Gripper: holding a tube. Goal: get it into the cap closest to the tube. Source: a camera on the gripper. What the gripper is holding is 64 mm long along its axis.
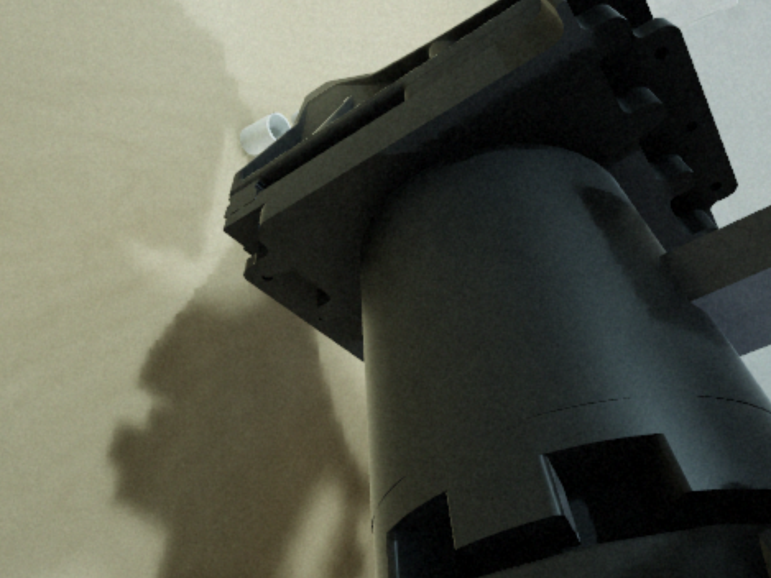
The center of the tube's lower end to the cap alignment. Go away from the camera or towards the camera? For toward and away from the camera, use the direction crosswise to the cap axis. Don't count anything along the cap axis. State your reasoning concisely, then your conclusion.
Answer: Leading end at (296, 120), cap at (279, 128)
Gap along the axis ≈ 15.5 mm
Pushed straight in, it lands at (270, 132)
Its miss has a component of 10.4 px towards the camera
Scale that way ≈ 1.5 px/mm
Offset = 10.4 / 1.5 = 6.9 mm
Answer: Away
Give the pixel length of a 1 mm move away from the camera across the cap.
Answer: 1.5
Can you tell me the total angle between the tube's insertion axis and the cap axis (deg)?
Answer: 9 deg
